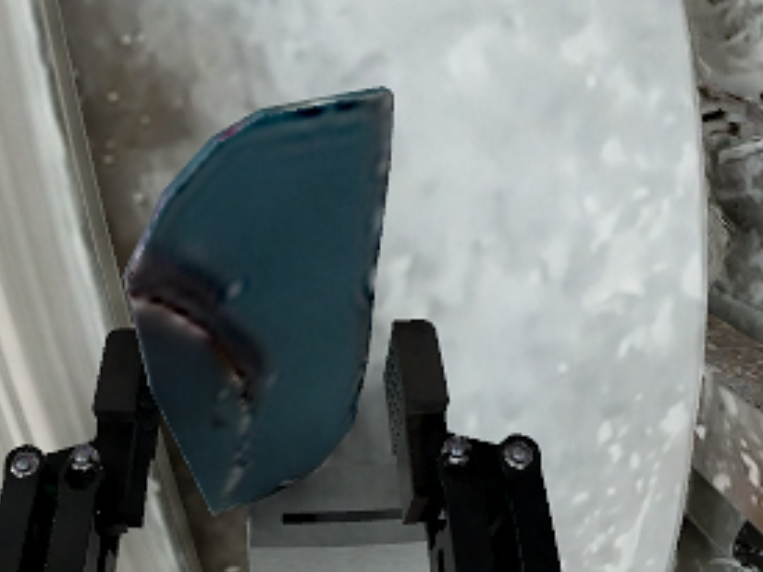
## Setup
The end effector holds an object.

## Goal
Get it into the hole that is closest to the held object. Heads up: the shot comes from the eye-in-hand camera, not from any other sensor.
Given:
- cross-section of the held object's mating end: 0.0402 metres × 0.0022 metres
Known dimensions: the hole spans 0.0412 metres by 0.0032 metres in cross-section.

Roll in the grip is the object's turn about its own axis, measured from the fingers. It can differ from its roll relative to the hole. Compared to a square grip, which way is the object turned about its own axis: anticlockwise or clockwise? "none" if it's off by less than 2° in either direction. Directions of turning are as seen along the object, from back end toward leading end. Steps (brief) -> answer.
Across its leading end, its midline runs from x=239, y=506 to x=314, y=472
Square in the fingers, that would run from x=235, y=489 to x=319, y=488
So it's rolled about 27° anticlockwise
Answer: Anticlockwise
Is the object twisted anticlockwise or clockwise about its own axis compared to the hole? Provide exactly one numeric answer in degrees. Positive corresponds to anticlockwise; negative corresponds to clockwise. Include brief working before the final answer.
Across its leading end, its midline runs from x=239, y=506 to x=314, y=472
Matched to the hole, that would run from x=235, y=489 to x=319, y=488
So it's rolled about 27° anticlockwise
Answer: +27
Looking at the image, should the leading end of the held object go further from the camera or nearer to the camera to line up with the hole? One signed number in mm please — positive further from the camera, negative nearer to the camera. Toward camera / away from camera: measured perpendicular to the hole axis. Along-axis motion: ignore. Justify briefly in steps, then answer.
Leading end at x=277, y=489, hole at x=362, y=516
Gap along the axis ≈ 1.4 mm
Pushed straight in, it lands at x=277, y=491
Its miss has a component of 12.9 px further from the camera
Scale that way ≈ 3.5 px/mm
Offset = 12.9 / 3.5 = 3.7 mm
Answer: -3.7
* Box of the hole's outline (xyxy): [281, 506, 440, 523]
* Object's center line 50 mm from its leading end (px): x=279, y=379
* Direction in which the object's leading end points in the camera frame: [0.06, 0.75, 0.66]
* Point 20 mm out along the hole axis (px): x=372, y=483
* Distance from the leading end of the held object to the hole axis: 22.9 mm
